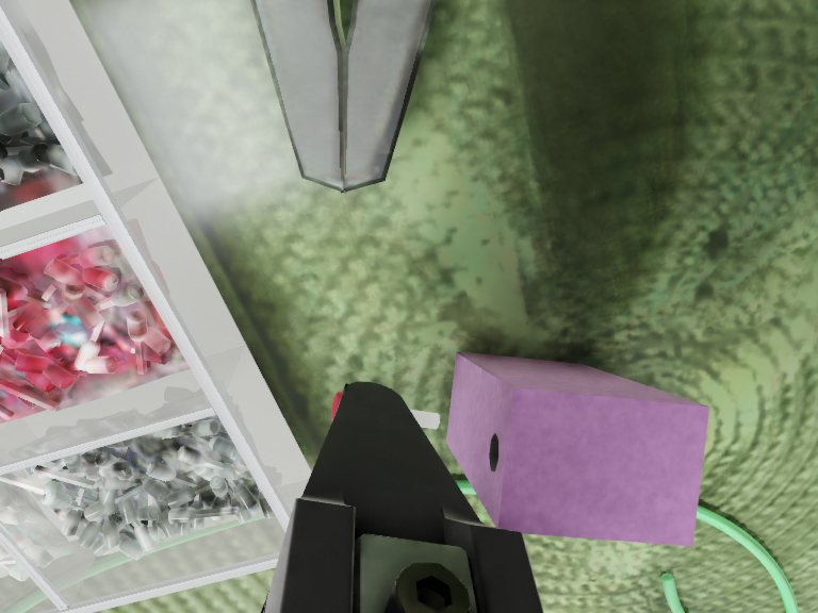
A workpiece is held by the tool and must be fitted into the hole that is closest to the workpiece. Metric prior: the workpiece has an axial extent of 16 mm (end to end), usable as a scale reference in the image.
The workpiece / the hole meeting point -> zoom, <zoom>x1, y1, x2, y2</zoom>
<zoom>280, 300, 550, 570</zoom>
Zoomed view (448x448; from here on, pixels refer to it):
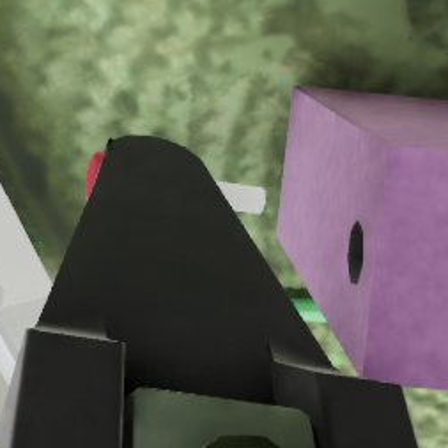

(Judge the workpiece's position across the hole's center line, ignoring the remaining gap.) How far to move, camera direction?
2.1 mm toward the camera.

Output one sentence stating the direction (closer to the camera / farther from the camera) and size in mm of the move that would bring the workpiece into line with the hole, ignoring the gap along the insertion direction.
Move it 2.1 mm closer to the camera.

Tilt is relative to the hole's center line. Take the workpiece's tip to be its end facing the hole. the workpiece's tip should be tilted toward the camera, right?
yes

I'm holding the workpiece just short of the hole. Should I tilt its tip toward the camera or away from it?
Toward the camera.
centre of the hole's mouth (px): [355, 252]
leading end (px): [262, 202]
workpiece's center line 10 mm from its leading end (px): [152, 186]
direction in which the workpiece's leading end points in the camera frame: [0.94, 0.19, 0.28]
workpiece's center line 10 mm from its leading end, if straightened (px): [148, 191]
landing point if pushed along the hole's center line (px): [352, 210]
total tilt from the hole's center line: 12°
